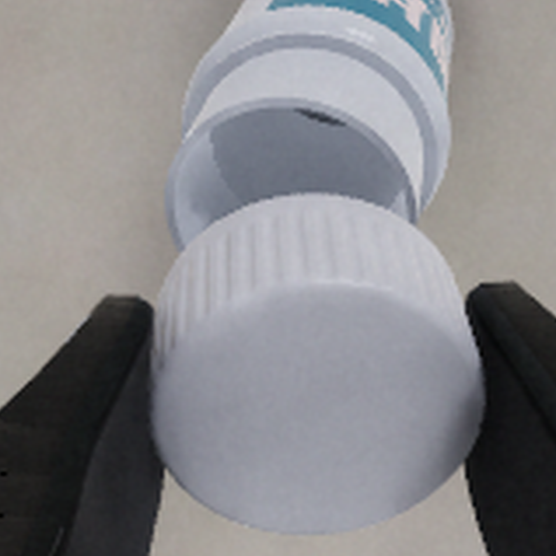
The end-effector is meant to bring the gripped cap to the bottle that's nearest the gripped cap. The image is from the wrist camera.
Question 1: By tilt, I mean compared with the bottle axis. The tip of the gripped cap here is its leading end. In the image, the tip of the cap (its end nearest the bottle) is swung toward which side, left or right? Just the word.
left
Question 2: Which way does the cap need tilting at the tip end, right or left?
Right
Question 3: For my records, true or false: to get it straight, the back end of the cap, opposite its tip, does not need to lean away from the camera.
False
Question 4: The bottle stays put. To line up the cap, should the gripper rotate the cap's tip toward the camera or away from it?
Rotate the tip 3.1° toward the camera.
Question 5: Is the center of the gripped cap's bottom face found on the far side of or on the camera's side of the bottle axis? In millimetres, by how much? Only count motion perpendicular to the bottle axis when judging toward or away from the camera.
far side, 9 mm
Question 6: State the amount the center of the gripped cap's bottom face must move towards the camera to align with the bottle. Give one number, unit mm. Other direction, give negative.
9
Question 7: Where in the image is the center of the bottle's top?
(289, 215)
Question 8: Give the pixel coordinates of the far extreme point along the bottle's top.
(262, 317)
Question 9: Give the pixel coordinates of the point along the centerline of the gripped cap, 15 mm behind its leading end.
(317, 405)
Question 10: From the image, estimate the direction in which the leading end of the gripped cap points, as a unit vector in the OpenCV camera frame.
[-0.05, -0.34, 0.94]
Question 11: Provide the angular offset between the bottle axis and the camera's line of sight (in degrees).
30.3°
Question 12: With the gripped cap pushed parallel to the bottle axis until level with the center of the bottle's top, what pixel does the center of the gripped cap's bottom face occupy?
(316, 288)
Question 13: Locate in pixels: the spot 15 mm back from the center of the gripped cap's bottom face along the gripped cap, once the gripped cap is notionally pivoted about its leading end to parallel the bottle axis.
(288, 405)
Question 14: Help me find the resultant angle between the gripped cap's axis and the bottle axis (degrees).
11.7°
